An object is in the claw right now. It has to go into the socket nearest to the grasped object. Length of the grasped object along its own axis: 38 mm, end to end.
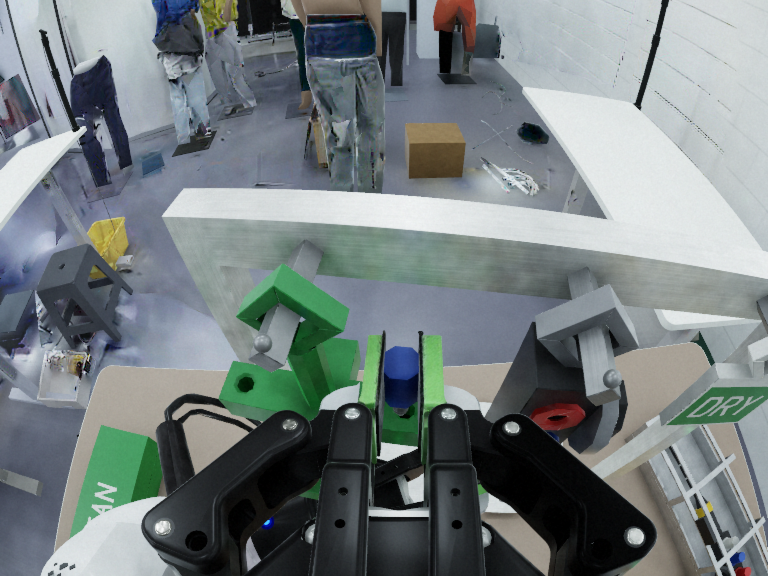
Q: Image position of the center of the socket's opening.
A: (405,408)

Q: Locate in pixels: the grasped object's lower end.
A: (400,412)

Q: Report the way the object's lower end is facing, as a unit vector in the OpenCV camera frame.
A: [0.03, 0.74, 0.67]

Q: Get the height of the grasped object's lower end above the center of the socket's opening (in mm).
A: 11.2

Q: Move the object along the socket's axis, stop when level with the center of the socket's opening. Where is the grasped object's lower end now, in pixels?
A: (400,421)

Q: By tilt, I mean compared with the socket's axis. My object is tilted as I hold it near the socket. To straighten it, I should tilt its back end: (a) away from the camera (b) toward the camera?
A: b

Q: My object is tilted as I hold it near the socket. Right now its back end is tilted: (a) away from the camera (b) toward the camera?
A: a

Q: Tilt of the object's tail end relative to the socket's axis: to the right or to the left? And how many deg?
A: 0.6 degrees left

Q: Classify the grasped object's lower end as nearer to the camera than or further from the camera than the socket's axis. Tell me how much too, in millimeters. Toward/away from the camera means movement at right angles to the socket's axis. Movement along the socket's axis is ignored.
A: 6.7 mm nearer

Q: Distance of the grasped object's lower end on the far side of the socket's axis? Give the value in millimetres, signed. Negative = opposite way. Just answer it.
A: -6.7

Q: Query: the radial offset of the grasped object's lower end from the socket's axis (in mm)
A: 7.1
